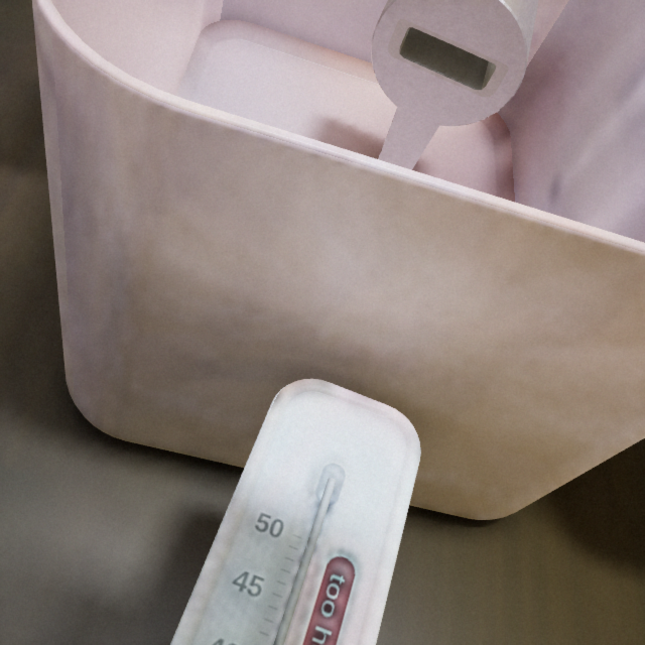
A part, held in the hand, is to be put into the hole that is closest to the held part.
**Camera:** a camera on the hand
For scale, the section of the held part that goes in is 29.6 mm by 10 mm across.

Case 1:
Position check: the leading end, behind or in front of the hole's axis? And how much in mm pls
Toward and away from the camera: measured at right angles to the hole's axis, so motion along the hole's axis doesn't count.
In front, 2.3 mm
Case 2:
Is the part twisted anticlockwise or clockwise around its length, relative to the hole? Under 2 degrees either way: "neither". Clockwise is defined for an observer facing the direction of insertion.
Anticlockwise
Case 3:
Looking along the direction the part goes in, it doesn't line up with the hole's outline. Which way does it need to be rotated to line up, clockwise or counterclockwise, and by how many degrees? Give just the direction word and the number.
clockwise 3
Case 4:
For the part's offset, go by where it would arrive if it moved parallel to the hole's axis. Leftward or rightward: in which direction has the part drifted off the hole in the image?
Rightward
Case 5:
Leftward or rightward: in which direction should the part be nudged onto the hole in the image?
Leftward
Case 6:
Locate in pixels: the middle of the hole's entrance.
[446, 59]
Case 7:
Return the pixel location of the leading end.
[353, 403]
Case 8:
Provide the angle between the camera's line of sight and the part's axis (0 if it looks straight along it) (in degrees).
57 degrees
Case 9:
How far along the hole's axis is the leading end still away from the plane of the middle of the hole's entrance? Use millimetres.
132.8 mm
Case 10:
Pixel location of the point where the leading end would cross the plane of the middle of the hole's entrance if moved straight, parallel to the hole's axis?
[460, 56]
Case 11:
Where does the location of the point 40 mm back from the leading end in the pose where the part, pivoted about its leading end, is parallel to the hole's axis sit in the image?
[291, 604]
